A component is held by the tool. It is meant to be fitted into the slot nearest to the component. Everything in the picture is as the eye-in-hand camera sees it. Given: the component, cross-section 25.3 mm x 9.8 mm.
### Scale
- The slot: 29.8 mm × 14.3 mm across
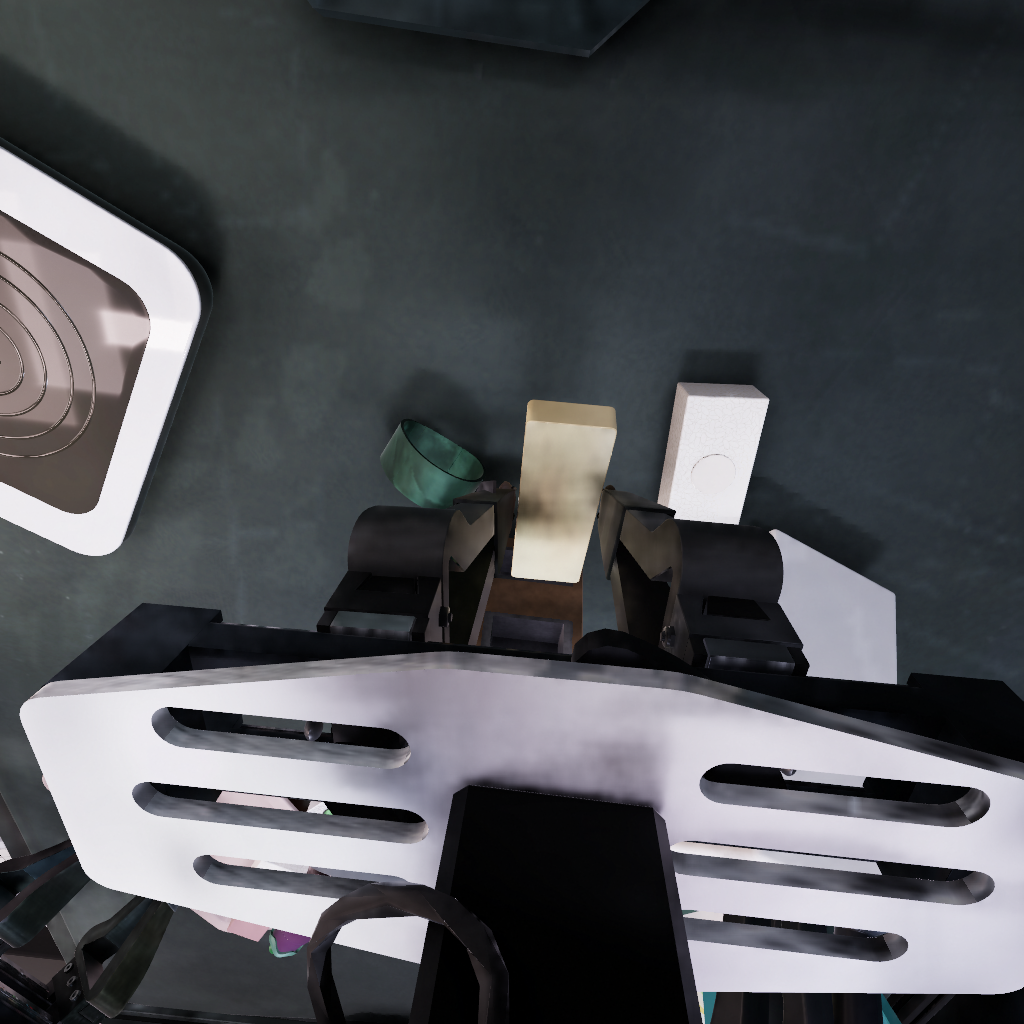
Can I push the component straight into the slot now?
Not yet. Move the component 10.1 mm towards the camera. Then push it straight in.
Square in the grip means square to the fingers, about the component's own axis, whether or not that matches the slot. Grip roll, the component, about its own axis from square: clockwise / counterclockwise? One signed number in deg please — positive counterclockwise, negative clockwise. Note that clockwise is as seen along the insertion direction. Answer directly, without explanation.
1
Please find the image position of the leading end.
(545, 569)
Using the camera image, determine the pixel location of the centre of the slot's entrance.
(527, 634)
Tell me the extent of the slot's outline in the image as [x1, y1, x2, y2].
[489, 615, 563, 654]
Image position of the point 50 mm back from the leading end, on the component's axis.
(561, 476)
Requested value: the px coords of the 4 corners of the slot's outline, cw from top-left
(493, 615), (563, 623), (563, 654), (489, 646)
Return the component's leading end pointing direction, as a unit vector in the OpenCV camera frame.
[-0.06, 0.66, 0.75]
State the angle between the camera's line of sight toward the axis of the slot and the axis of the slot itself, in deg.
30°
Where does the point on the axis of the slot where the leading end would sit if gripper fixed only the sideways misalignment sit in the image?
(536, 590)
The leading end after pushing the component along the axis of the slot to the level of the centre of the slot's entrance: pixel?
(535, 614)
